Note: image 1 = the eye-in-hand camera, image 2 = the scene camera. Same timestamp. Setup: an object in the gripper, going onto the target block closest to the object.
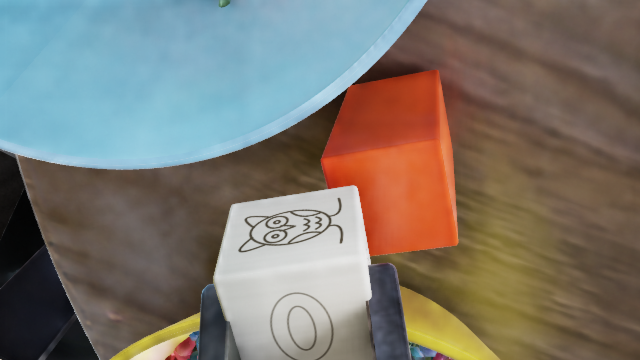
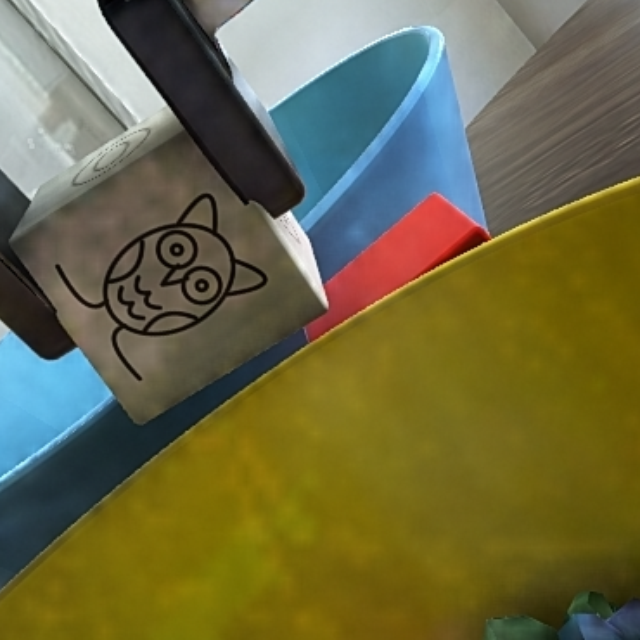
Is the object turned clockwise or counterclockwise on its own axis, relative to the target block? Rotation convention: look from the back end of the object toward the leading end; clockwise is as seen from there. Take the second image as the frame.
Clockwise
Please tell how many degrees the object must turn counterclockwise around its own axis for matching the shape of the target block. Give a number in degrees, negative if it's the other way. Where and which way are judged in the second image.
+3.6
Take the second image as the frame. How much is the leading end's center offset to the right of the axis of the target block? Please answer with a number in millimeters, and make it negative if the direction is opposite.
-21.2
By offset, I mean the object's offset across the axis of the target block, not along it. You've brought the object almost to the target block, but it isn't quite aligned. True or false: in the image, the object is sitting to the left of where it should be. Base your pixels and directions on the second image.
True
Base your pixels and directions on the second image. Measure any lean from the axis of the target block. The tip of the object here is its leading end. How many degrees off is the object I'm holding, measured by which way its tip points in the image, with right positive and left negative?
-7.9°
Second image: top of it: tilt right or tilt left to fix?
left
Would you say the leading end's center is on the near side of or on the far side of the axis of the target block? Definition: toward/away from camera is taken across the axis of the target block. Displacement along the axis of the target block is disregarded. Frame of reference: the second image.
Near side
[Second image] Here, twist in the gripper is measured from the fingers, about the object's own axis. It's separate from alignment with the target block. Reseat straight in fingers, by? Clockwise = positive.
+1.7°
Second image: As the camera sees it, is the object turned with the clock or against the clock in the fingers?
against
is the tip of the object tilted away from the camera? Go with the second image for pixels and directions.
yes
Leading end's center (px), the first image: [305, 246]
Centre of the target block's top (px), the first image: [389, 203]
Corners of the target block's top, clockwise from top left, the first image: [318, 158], [440, 139], [459, 247], [345, 261]
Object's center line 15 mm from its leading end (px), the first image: [303, 284]
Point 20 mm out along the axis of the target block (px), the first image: [384, 246]
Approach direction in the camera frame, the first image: [0.16, -0.43, 0.89]
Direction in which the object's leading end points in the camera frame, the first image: [0.00, -0.46, 0.89]
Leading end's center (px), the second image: [231, 329]
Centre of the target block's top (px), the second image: [378, 269]
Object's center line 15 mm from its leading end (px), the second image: [172, 244]
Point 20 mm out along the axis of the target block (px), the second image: [287, 166]
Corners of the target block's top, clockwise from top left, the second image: [294, 308], [434, 188], [480, 223], [312, 365]
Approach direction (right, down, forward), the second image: [0.66, 0.73, 0.18]
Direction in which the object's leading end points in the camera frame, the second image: [0.54, 0.80, 0.26]
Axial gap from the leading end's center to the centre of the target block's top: 8.4 mm
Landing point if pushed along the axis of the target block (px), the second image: [270, 372]
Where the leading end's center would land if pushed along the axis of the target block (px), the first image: [311, 229]
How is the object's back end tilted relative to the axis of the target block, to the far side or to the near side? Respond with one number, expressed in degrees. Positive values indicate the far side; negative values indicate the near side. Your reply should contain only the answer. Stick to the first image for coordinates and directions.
+0.1
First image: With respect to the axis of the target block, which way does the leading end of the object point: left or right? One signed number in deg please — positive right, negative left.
-9.2
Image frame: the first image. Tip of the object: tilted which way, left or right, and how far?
9.2° to the left
